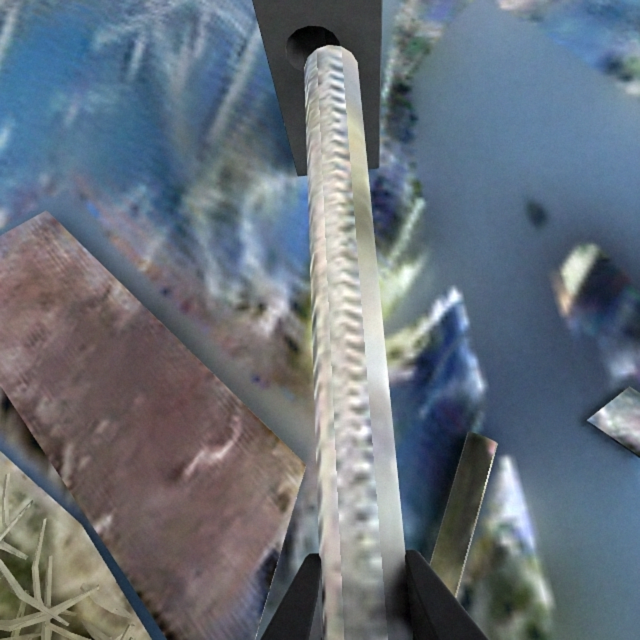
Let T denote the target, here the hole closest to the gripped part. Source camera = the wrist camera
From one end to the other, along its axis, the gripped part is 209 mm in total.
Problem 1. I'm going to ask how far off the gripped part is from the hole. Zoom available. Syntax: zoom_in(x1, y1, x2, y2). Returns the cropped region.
zoom_in(190, 0, 550, 360)
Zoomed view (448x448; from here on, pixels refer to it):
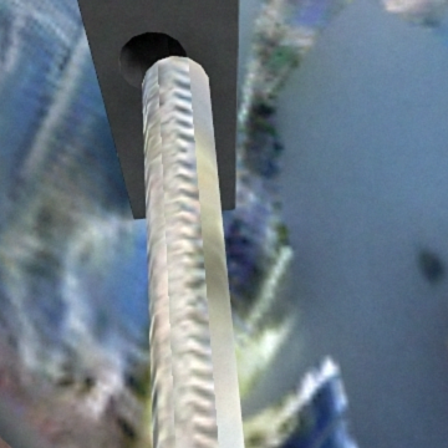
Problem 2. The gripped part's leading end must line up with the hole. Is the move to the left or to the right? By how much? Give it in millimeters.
left, 5.9 mm
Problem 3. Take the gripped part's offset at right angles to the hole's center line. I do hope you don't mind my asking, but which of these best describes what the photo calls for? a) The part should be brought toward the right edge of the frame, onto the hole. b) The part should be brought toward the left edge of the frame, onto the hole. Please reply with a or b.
b
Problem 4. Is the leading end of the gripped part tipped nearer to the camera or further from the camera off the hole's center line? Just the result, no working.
further
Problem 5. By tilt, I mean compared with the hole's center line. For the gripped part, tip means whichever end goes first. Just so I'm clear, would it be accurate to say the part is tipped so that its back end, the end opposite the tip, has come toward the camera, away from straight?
Yes
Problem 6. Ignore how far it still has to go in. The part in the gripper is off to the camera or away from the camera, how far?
To the camera, 1.8 mm.
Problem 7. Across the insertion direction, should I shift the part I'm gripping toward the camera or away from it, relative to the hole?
I should shift it away from the camera.
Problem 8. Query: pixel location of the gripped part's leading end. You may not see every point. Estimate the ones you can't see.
(175, 87)
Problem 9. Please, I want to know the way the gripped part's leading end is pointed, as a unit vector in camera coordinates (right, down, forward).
[-0.03, -0.91, 0.41]
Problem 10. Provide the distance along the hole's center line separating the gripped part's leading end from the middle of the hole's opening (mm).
10.8 mm
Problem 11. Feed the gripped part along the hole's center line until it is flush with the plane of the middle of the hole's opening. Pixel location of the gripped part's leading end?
(173, 55)
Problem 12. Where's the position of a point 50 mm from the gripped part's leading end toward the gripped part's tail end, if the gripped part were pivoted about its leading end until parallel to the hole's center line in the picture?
(185, 250)
